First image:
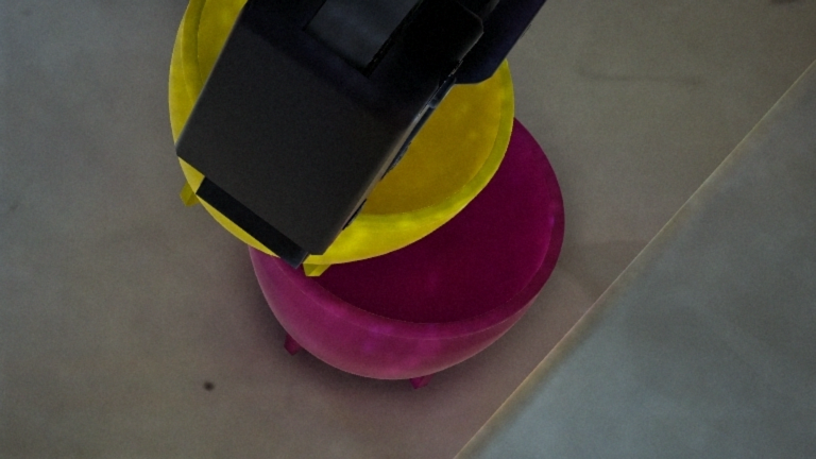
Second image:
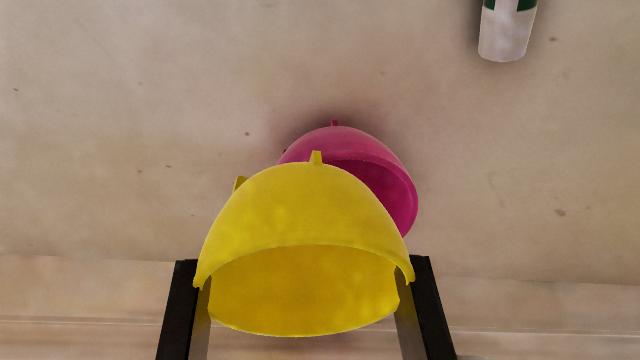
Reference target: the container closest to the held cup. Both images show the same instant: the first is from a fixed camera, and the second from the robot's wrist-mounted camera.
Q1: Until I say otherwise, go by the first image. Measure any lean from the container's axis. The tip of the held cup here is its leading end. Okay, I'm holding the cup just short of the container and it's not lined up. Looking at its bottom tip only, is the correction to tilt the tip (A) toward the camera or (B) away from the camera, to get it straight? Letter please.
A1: A
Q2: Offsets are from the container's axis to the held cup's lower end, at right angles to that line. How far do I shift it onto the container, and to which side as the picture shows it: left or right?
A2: 22.6 mm to the right
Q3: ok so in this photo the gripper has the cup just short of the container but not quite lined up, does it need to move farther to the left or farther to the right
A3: farther to the right
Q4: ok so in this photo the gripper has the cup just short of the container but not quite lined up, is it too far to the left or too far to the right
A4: too far to the left
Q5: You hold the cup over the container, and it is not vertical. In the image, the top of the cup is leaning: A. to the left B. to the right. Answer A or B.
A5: B
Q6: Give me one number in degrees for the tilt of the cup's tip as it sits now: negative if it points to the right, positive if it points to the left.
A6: +9°
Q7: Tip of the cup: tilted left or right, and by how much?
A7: Left by 9°
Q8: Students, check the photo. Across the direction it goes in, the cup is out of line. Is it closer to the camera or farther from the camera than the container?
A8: Closer
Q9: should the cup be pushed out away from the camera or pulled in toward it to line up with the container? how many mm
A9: pushed out away from the camera, 10.3 mm
